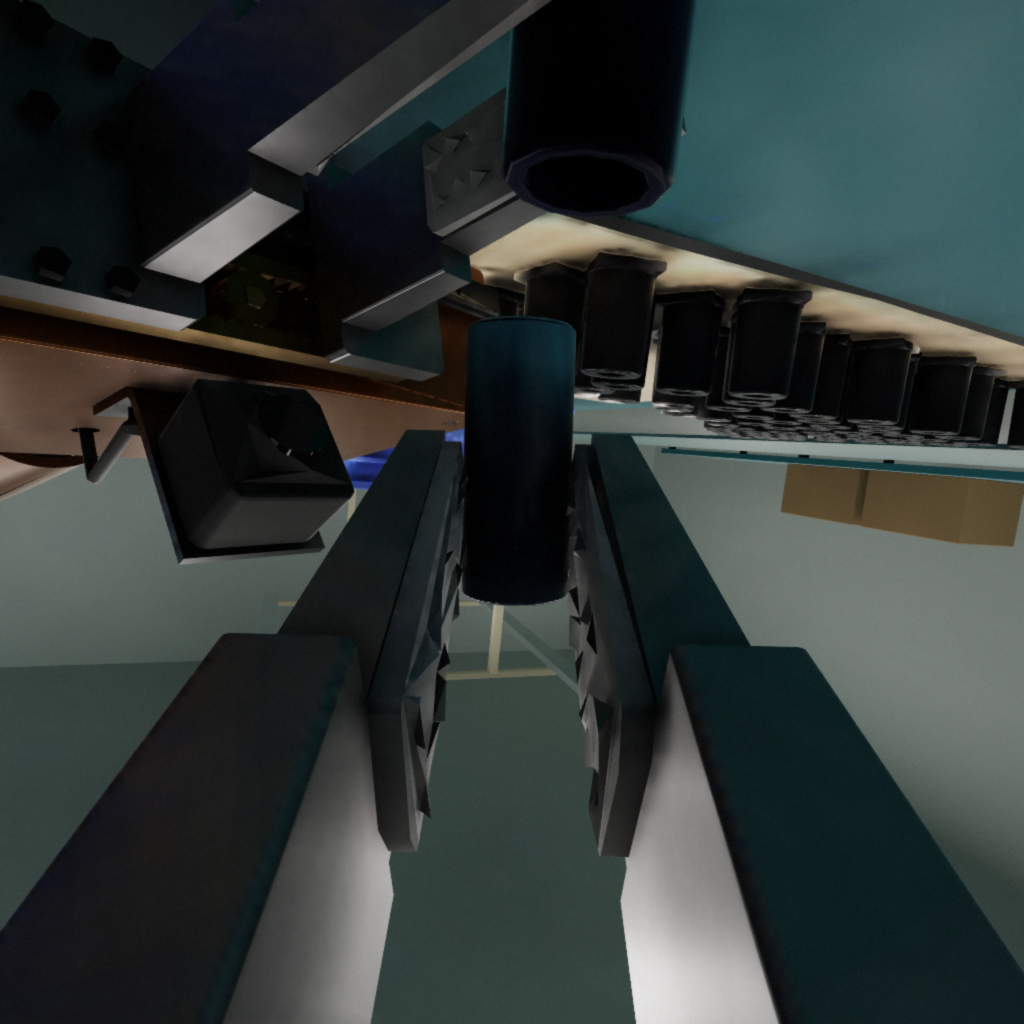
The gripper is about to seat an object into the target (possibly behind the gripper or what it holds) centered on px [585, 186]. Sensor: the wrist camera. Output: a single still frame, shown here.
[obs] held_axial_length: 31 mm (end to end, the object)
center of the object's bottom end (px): (521, 327)
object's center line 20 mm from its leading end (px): (516, 502)
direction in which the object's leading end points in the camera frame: [0.03, -1.00, -0.09]
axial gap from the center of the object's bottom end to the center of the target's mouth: 15.9 mm
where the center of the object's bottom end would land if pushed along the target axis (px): (535, 181)
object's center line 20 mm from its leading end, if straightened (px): (504, 501)
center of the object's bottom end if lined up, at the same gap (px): (569, 332)
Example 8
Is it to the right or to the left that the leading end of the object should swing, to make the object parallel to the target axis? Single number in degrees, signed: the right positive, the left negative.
4
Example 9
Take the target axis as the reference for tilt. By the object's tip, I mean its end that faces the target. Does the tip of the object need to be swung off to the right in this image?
Yes.
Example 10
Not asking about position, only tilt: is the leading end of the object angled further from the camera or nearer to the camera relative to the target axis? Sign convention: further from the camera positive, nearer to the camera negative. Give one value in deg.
1
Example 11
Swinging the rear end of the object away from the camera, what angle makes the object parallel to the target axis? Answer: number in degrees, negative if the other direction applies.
1
